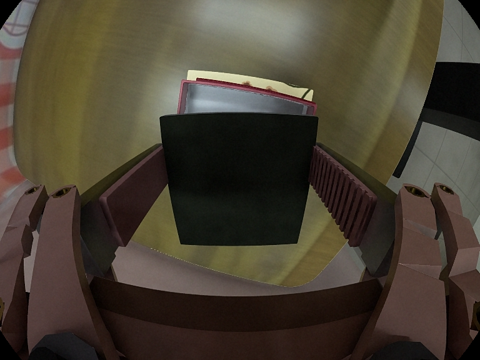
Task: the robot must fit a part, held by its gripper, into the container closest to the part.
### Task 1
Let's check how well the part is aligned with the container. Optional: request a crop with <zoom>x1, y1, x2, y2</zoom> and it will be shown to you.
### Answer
<zoom>110, 0, 390, 280</zoom>
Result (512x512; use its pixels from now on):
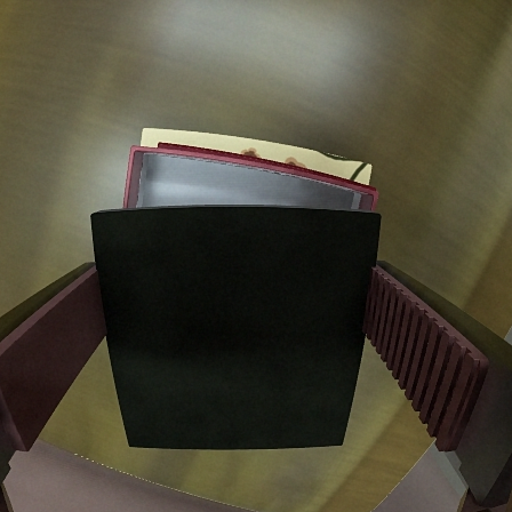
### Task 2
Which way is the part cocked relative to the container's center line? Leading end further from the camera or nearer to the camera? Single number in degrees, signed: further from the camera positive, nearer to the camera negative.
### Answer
-1.5
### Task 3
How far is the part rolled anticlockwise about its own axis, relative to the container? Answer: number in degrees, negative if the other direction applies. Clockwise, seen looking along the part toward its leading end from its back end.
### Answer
10.0
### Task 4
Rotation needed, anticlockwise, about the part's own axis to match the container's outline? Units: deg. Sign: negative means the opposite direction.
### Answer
-10.0
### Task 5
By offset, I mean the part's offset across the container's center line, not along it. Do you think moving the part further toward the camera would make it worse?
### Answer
No
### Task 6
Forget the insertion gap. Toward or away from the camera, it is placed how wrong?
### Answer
Too far away from the camera
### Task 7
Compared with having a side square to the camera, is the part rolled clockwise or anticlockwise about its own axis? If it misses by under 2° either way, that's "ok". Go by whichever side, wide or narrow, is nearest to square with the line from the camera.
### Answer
ok
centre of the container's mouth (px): (234, 289)
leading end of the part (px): (235, 337)
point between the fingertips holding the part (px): (235, 281)
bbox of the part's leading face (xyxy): [99, 210, 371, 433]
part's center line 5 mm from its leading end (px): (236, 345)
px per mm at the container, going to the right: 3.0
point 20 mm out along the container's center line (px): (235, 311)
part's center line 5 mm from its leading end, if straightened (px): (236, 345)
